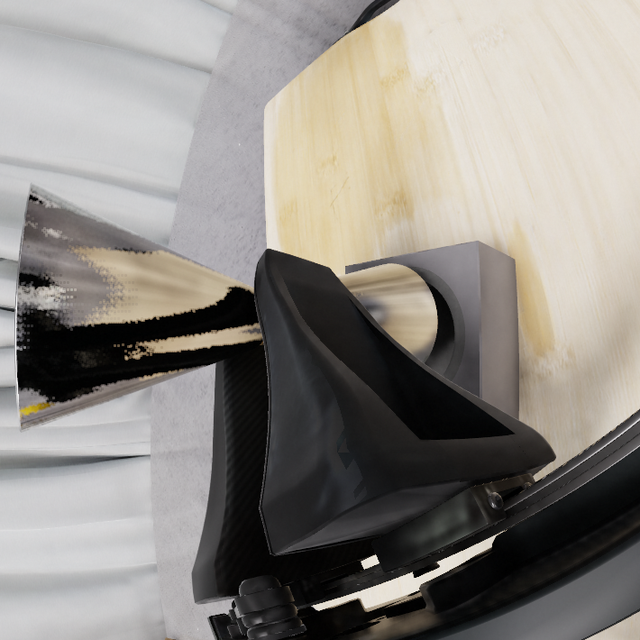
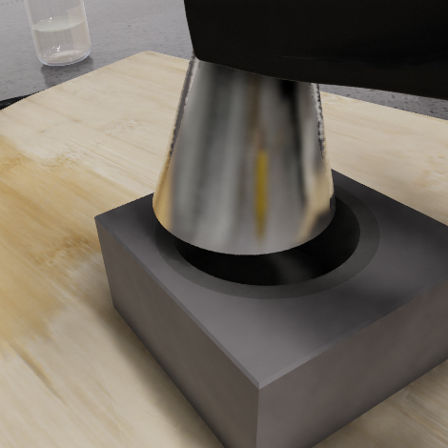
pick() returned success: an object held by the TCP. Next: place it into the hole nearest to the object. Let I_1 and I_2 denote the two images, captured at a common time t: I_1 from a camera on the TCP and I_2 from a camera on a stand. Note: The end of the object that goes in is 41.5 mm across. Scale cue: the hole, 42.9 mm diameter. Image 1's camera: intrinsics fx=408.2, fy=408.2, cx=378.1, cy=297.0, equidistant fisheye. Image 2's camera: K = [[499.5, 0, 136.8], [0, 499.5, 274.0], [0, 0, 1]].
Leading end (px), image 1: [387, 322]
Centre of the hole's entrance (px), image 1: [402, 336]
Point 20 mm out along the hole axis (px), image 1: [365, 334]
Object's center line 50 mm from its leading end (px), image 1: [269, 319]
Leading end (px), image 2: [241, 198]
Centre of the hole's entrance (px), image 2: [261, 224]
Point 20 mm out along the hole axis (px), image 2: [265, 146]
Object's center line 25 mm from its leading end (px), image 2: [248, 93]
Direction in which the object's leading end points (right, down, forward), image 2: [0.08, 0.74, 0.67]
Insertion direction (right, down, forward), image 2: [0.12, 0.76, 0.64]
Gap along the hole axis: 5.9 mm
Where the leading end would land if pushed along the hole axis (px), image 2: [241, 219]
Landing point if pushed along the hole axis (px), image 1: [397, 323]

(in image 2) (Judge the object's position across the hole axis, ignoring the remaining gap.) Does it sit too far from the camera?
Yes.

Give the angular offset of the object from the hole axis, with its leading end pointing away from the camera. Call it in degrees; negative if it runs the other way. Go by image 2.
1

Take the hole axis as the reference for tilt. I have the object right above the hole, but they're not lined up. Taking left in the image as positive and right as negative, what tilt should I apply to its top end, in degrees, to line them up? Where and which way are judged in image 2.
3°

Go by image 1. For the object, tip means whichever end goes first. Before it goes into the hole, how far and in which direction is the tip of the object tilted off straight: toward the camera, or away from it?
2° away from the camera

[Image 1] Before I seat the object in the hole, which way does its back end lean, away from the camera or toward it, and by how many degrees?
Toward the camera, by 2 degrees.
